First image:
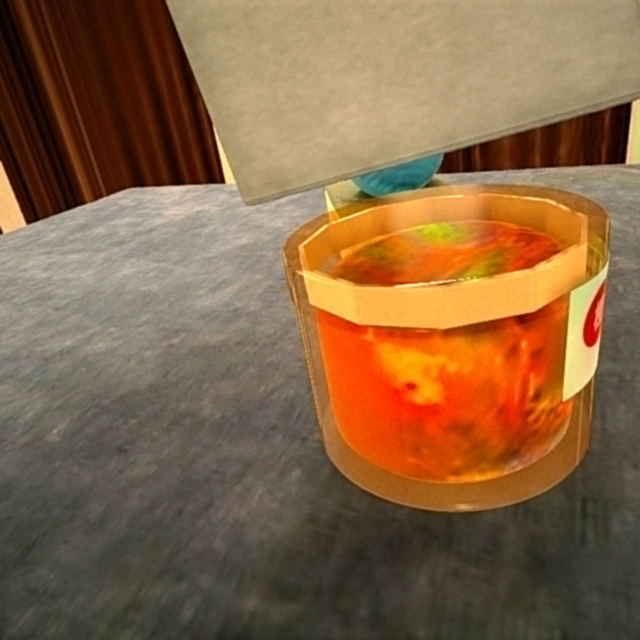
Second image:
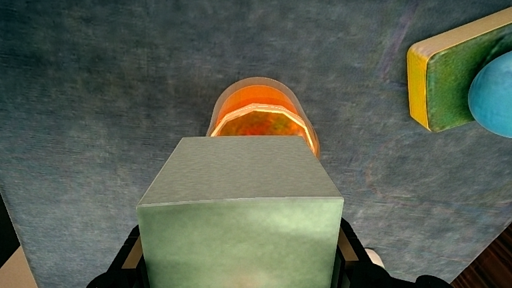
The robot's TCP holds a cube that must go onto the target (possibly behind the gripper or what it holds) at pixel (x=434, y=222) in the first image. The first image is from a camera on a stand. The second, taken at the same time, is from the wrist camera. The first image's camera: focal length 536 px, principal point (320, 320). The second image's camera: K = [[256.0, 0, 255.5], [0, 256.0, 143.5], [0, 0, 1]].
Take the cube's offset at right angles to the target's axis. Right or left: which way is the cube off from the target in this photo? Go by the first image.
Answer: It's off to the right.
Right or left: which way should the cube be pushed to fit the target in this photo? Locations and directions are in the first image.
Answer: It should be pushed to the left.
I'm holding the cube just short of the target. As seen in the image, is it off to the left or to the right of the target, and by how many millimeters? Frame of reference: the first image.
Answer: To the right, 2.3 mm
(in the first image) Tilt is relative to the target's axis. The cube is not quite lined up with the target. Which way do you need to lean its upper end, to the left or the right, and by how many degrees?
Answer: To the right, 9.3°
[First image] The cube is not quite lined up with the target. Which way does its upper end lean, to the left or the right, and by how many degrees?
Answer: To the left, 9.3°
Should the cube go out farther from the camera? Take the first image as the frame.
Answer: Yes
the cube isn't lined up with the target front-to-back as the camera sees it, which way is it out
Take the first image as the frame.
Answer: forward, toward the camera
